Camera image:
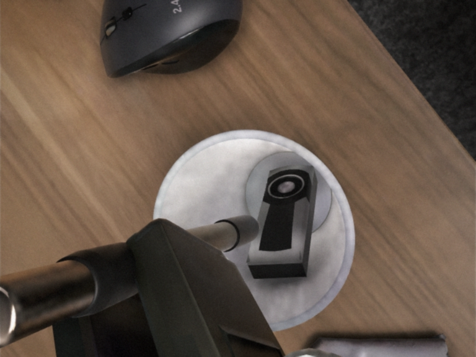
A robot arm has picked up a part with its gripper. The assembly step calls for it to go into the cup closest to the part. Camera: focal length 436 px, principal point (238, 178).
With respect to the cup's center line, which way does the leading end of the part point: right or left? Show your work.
Leading end at (255, 225)
50 mm back along its center line: (222, 236)
If it were straight, that would be at (210, 266)
The difference has a component of 11.0 px right
At about 3.44 px/mm, that's 11.0 / 3.44 = 3.2 mm
Its back end leans asin(3.2 / 50) = 4° that way, so its leading end points left
Answer: left
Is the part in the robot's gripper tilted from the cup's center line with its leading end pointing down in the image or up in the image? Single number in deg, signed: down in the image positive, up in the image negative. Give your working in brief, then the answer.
Leading end at (255, 225)
50 mm back along its center line: (222, 236)
If it were straight, that would be at (210, 266)
The difference has a component of 30.2 px up in the image
At about 3.51 px/mm, that's 30.2 / 3.51 = 8.6 mm
Its back end leans asin(8.6 / 50) = 10° that way, so its leading end points down in the image
Answer: 10
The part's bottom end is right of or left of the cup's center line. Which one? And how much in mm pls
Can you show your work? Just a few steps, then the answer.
Leading end at (255, 225), cup at (246, 234)
Gap along the axis ≈ 15.3 mm
Pushed straight in, it lands at (264, 216)
Its miss has a component of 18.1 px right
Scale that way ≈ 2.3 px/mm
Offset = 18.1 / 2.3 = 7.9 mm
Answer: 7.9 mm right
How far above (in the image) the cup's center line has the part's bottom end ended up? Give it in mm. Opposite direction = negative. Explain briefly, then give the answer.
Leading end at (255, 225), cup at (246, 234)
Gap along the axis ≈ 15.3 mm
Pushed straight in, it lands at (264, 216)
Its miss has a component of 18.9 px up in the image
Scale that way ≈ 2.31 px/mm
Offset = 18.9 / 2.31 = 8.2 mm
Answer: 8.2
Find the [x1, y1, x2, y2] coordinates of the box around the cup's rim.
[159, 138, 345, 326]
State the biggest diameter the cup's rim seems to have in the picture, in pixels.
195
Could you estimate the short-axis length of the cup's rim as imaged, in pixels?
179
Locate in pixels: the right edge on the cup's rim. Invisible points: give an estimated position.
(346, 242)
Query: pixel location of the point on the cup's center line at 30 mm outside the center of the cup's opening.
(224, 255)
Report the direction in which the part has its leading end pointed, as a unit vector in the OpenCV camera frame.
[0.22, 0.04, 0.97]
